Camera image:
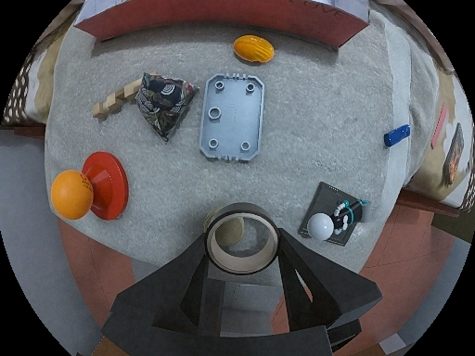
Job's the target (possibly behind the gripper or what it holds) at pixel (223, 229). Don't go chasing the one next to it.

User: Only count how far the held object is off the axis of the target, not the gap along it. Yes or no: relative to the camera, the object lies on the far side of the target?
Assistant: No
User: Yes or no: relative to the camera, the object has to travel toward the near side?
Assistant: No
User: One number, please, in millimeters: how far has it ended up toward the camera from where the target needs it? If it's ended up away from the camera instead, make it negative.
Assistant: +2 mm
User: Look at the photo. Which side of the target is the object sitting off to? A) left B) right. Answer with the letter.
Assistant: B
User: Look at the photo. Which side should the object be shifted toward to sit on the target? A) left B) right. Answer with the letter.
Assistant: A
